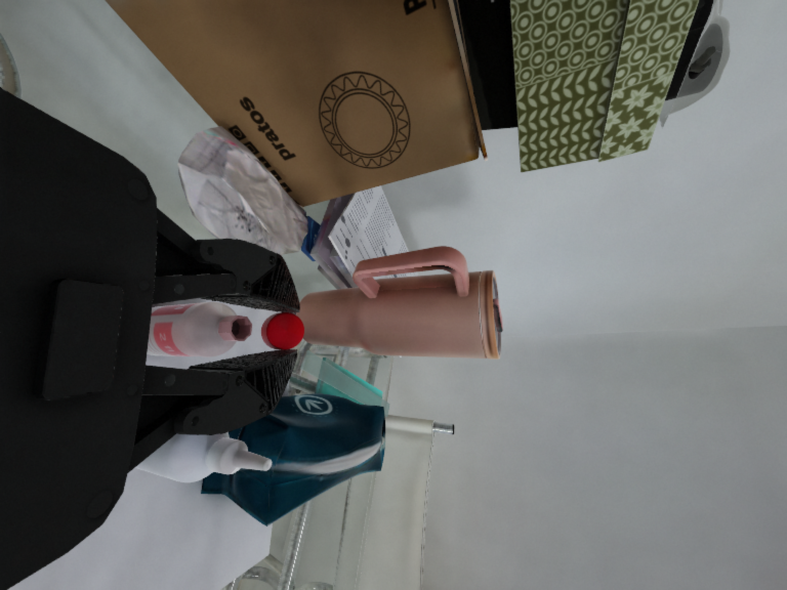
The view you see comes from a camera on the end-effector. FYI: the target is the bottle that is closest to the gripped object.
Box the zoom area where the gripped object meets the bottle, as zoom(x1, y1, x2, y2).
zoom(210, 260, 330, 380)
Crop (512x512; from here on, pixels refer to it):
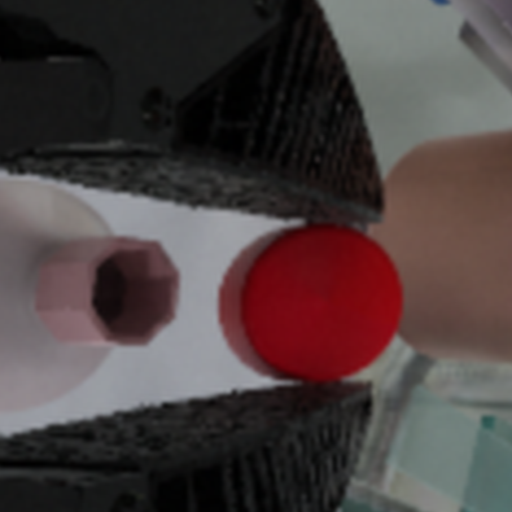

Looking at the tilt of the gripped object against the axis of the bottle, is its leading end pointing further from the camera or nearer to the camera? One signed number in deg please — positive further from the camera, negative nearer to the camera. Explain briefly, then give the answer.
If it were straight, the gripped object would be seen about 44° from end-on
It's seen about 15° from end-on
Its back end leans 44 - 15 = 29° nearer to the camera, so its leading end points further from the camera
Answer: 29

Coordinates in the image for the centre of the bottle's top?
(133, 290)

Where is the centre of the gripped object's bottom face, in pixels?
(298, 303)

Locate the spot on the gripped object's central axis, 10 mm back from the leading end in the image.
(316, 302)

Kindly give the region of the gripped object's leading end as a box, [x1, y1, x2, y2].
[215, 226, 375, 381]

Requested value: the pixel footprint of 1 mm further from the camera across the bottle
5.3

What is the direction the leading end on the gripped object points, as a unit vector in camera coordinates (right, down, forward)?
[-0.59, 0.11, 0.80]

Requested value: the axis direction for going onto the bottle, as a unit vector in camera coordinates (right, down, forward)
[-0.91, 0.07, 0.41]

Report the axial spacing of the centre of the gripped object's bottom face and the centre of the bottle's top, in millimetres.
36.6 mm

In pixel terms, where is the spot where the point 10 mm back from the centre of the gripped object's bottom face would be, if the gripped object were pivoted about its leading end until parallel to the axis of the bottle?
(347, 302)

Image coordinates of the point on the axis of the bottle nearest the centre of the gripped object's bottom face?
(298, 285)

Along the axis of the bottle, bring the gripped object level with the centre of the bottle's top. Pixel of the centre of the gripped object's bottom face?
(133, 307)

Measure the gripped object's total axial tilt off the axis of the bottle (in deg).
29°
